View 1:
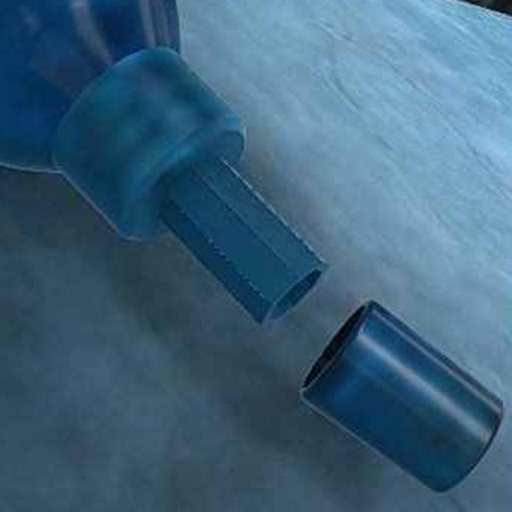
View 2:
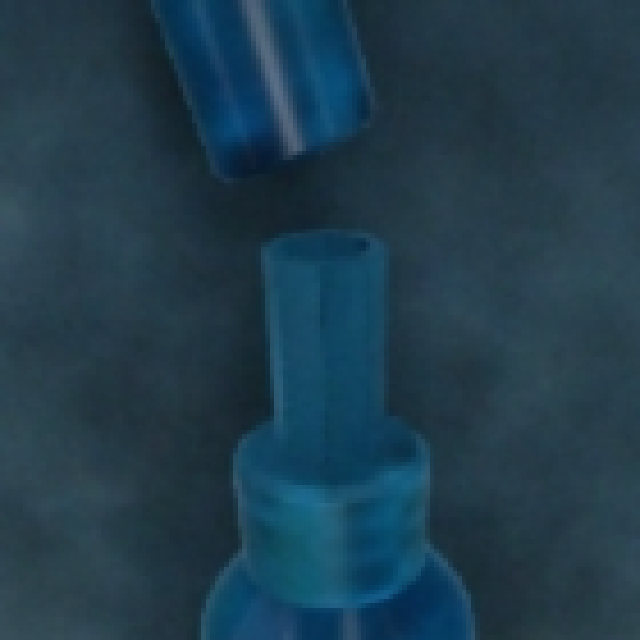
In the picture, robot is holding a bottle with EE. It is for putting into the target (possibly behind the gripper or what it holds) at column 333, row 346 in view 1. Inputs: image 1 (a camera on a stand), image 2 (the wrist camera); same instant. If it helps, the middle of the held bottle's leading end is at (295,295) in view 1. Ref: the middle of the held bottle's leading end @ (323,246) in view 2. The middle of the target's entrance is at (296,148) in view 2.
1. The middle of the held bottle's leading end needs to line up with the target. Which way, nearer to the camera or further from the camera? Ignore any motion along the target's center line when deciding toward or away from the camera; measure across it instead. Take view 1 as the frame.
Further
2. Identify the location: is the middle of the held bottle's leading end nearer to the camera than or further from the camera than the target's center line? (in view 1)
Nearer
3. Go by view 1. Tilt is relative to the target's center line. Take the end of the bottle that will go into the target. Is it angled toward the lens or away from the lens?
Toward the lens
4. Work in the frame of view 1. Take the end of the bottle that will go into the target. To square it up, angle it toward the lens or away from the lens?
Away from the lens
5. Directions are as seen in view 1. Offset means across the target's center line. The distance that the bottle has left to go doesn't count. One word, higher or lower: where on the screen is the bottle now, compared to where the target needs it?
higher
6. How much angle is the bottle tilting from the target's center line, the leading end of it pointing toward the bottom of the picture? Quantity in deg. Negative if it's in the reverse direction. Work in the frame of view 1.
9
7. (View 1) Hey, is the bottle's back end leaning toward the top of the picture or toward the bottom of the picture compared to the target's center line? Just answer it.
Up
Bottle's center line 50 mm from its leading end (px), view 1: (76,69)
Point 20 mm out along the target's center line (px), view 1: (224,265)
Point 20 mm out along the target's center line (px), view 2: (356,331)
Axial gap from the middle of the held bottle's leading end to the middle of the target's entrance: 0.0091 m
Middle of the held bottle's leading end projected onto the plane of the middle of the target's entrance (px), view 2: (293,154)
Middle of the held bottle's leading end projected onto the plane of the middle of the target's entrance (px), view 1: (345,332)
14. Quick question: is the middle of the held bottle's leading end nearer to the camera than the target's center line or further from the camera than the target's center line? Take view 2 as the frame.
Nearer
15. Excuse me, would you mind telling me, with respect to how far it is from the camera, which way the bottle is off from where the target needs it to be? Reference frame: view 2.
Too near the camera
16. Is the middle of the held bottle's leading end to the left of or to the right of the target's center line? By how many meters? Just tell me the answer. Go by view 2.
Left, 0.0005 m
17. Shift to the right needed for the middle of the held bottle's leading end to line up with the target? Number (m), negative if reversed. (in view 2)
0.0005
